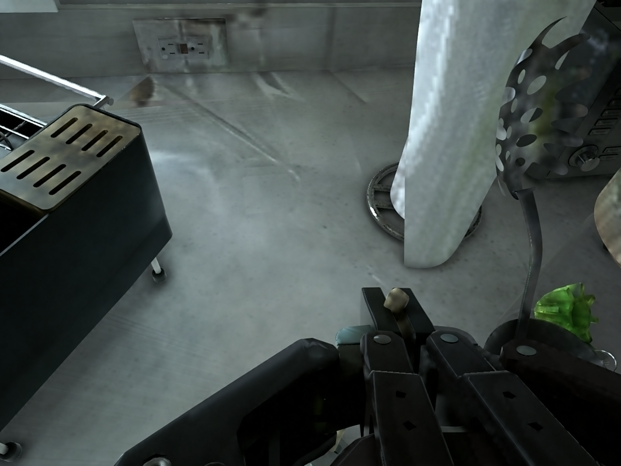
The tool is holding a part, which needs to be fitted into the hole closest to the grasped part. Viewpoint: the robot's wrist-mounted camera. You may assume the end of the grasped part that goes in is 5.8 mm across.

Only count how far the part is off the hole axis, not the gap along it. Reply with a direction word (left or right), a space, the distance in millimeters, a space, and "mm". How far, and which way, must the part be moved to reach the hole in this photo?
right 5 mm
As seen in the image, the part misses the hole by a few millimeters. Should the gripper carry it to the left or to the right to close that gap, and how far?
To the right, 5 mm
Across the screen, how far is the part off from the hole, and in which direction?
5 mm to the left
